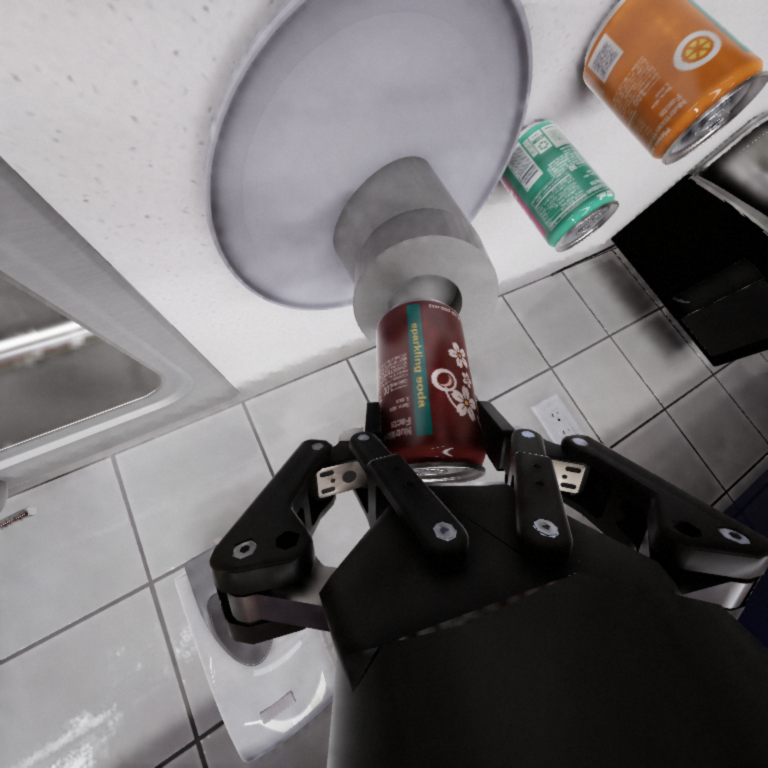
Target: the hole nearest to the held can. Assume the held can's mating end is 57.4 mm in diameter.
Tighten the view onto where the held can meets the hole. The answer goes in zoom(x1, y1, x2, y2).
zoom(220, 90, 640, 510)
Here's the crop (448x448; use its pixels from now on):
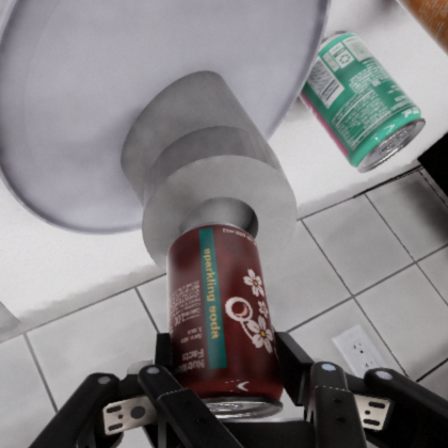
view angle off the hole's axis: 38 degrees
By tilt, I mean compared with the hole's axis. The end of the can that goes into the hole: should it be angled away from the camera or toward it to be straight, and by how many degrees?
Away from the camera, 10°
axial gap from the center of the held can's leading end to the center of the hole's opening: 33.1 mm
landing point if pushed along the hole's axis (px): (206, 216)
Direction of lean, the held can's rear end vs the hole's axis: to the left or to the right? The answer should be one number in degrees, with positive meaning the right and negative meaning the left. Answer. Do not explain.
-2
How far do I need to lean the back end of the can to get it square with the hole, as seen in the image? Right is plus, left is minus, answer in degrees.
2°
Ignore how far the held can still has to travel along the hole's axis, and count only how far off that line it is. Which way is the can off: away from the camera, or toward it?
toward
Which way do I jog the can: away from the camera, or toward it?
away
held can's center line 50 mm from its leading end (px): (217, 315)
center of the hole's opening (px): (218, 232)
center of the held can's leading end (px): (210, 246)
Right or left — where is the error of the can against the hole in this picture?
Left
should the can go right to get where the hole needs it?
yes
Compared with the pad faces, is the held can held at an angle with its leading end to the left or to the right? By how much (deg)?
0 degrees
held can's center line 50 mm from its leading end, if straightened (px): (219, 306)
